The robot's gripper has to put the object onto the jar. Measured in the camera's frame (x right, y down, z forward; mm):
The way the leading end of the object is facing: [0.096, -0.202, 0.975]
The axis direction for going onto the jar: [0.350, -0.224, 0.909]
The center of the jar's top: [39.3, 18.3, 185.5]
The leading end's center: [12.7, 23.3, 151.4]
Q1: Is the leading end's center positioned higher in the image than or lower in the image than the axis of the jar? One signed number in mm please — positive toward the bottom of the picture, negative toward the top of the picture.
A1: -3
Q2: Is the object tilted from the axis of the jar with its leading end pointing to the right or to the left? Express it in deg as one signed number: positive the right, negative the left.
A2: -15
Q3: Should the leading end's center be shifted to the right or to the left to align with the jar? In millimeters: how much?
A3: Right, 13 mm
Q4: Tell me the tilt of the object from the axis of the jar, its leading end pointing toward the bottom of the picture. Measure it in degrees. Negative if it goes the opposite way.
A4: +2
